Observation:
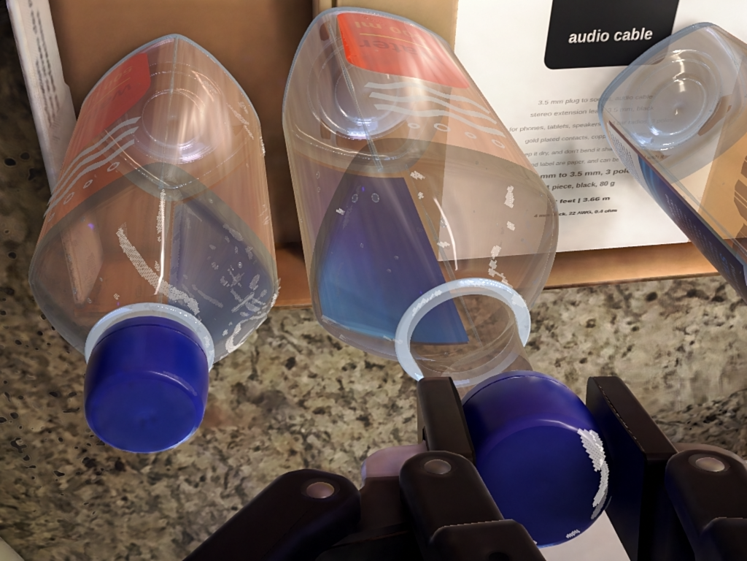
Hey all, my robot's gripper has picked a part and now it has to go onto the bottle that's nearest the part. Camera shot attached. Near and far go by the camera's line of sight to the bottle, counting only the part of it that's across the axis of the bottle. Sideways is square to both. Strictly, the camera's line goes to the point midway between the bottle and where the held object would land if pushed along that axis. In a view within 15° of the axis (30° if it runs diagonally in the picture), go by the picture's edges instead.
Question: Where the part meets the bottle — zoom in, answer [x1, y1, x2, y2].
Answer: [360, 250, 660, 550]
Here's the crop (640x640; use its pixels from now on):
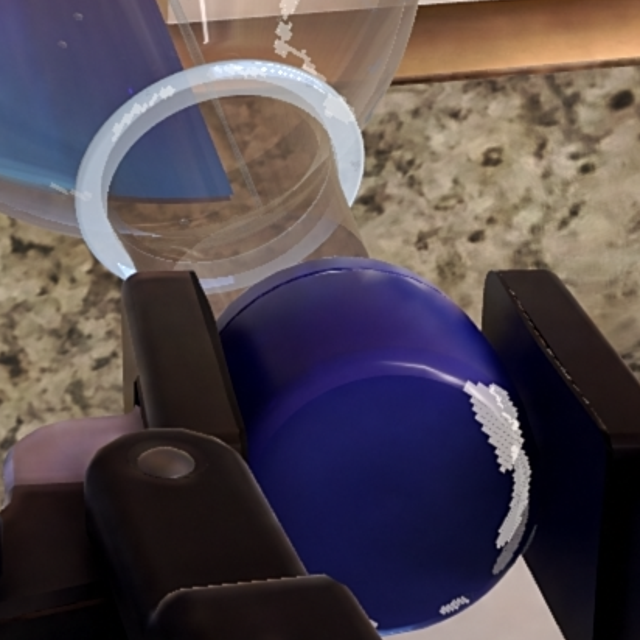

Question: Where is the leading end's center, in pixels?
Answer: [334, 391]

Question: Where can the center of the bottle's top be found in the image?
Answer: [265, 297]

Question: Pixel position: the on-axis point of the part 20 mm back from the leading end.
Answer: [381, 494]

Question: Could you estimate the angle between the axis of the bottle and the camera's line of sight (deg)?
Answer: 47°

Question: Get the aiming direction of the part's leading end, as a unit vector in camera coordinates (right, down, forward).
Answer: [-0.03, -0.26, 0.96]

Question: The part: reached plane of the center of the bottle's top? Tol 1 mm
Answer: no

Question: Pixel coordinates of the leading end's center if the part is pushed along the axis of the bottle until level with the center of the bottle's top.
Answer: [299, 308]

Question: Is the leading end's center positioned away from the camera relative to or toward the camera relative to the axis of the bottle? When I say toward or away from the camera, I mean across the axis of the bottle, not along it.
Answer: away

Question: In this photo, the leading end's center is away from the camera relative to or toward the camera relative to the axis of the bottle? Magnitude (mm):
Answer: away, 3.3 mm

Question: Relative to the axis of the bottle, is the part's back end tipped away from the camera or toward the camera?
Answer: toward
